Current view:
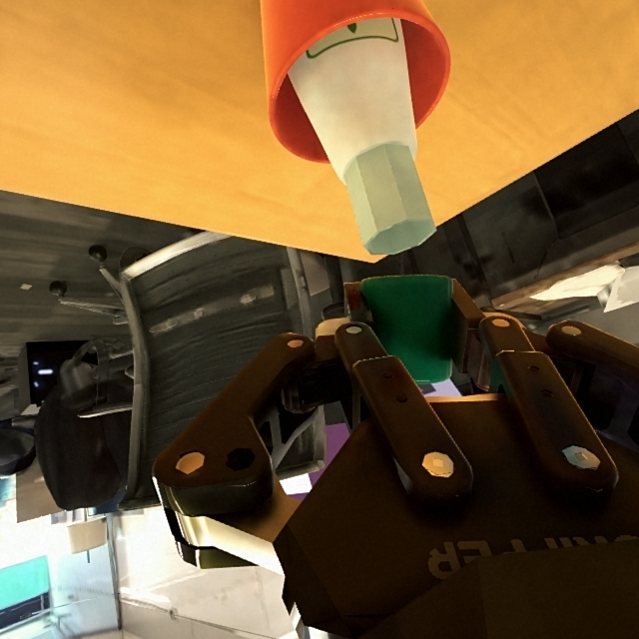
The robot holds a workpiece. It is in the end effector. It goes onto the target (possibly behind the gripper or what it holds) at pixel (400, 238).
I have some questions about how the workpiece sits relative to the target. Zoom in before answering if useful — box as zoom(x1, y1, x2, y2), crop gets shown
zoom(220, 170, 490, 440)
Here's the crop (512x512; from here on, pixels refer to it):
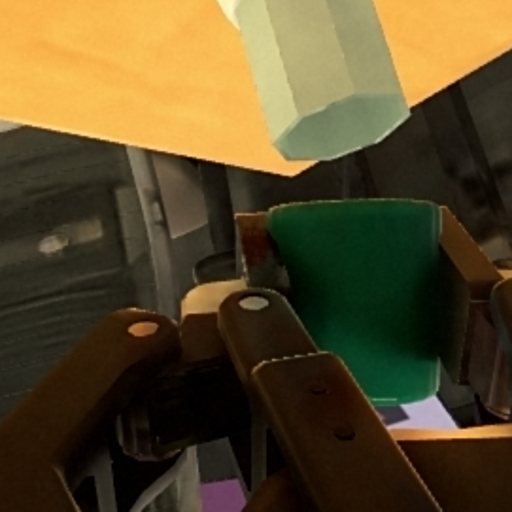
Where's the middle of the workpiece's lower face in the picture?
(351, 205)
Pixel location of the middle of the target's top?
(341, 130)
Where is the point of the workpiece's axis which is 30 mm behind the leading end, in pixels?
(353, 352)
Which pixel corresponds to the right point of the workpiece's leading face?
(440, 202)
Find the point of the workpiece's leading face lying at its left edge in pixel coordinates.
(266, 208)
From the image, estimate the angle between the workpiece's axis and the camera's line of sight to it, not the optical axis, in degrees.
86°
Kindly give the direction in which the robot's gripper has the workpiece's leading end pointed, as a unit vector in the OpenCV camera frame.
[-0.02, -1.00, -0.03]
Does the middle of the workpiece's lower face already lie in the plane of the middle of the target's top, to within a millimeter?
no
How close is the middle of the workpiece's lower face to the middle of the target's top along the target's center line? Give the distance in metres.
0.0150 m
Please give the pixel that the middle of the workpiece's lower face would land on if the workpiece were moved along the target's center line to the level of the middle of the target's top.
(331, 139)
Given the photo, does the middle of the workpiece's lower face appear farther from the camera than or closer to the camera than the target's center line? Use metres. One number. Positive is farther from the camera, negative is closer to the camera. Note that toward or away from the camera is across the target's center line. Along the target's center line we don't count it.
+0.0030
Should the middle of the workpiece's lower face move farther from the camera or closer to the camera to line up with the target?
closer
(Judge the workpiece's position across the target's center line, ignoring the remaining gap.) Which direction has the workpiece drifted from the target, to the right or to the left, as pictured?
It has drifted to the left.
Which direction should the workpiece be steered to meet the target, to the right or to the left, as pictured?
It should be steered to the right.
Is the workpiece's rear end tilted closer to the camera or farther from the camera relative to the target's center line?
farther
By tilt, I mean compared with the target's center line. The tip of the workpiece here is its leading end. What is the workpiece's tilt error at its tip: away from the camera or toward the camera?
The tip is off by 14° toward the camera.
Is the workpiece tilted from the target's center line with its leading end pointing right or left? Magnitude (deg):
right, 16°
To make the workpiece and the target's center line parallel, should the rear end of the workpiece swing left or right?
right
